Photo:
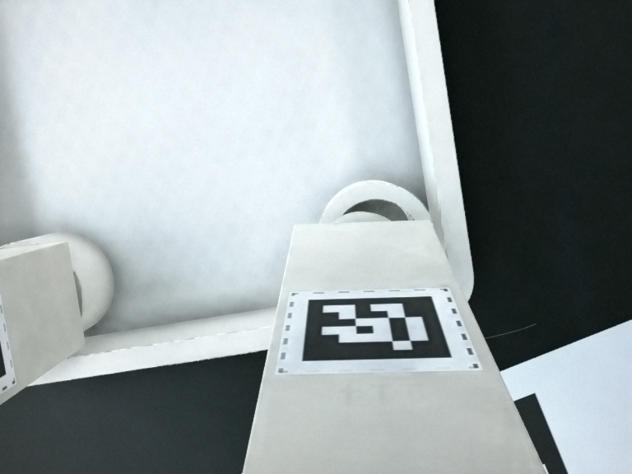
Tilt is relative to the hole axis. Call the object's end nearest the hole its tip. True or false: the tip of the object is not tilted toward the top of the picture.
False
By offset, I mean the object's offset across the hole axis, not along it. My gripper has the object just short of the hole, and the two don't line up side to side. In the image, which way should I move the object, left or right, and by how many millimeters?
Right, 4.4 mm
